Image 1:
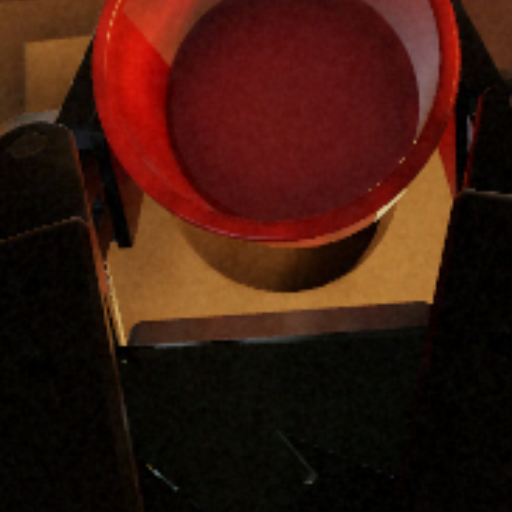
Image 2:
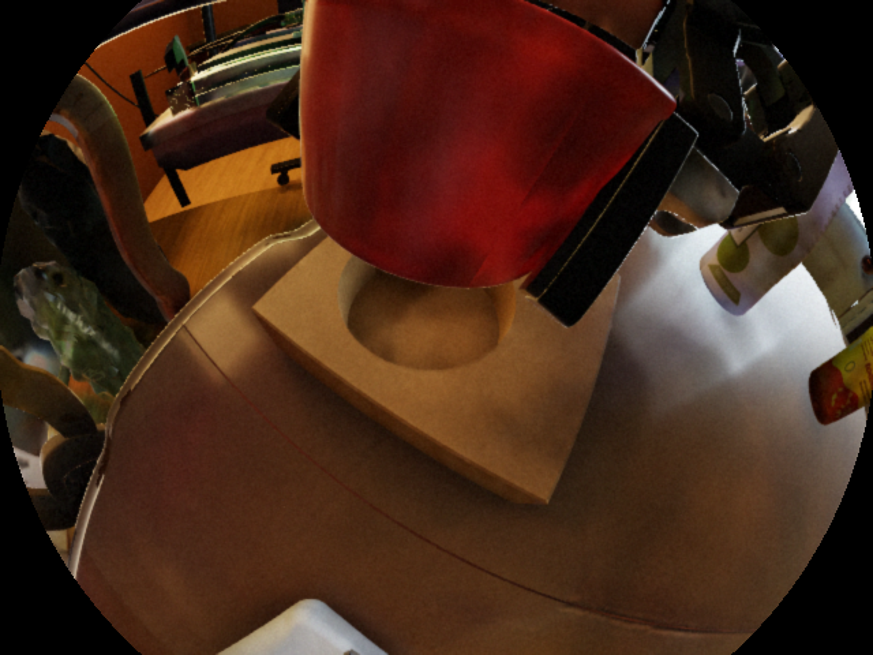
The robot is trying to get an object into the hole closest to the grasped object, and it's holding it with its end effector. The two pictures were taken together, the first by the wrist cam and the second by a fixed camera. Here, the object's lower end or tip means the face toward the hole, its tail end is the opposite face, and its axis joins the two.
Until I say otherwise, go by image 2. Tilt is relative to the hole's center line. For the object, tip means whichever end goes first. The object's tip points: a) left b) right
a

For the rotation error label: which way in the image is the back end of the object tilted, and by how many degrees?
Right, 10°

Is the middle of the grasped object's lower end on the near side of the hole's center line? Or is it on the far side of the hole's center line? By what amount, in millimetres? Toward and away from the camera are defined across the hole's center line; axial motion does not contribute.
Near side, 3.5 mm

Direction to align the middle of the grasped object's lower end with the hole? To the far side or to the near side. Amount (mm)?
Far side, 3.5 mm

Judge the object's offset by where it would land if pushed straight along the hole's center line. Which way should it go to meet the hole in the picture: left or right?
Right

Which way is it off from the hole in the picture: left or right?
Left

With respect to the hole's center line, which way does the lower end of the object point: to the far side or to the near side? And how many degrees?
Far side, 3°
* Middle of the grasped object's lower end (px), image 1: (290, 102)
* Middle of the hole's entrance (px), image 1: (282, 164)
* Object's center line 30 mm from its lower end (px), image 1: (274, 56)
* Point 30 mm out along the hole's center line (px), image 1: (294, 129)
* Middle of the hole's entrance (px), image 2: (428, 285)
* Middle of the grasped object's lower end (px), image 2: (436, 183)
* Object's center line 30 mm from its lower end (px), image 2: (492, 35)
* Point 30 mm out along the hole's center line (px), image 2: (438, 199)
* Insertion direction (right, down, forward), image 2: [-0.09, 0.50, 0.86]
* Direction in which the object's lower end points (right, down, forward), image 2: [-0.26, 0.44, 0.86]
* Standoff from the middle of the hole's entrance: 36.3 mm
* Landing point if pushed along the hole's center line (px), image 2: (424, 294)
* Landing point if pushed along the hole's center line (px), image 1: (276, 149)

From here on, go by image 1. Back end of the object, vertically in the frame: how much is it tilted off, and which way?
4°, down

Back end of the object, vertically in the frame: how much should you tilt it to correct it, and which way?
4°, up
